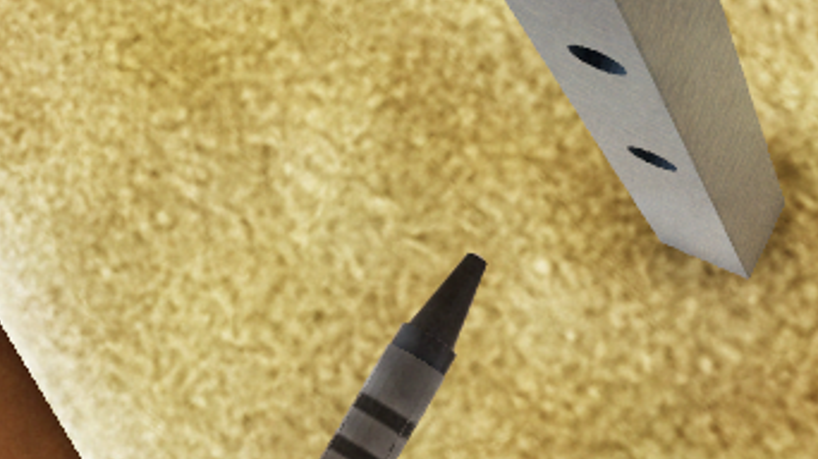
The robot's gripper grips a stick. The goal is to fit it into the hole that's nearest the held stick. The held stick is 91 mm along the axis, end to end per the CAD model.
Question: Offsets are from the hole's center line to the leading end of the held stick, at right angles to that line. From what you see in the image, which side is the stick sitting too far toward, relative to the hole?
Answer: The left
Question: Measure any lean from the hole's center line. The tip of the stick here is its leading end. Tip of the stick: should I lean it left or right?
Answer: Left.
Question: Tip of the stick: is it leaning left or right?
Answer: Right.
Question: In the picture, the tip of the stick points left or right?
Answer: right
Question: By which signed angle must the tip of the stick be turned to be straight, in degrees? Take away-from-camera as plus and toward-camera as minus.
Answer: -4°
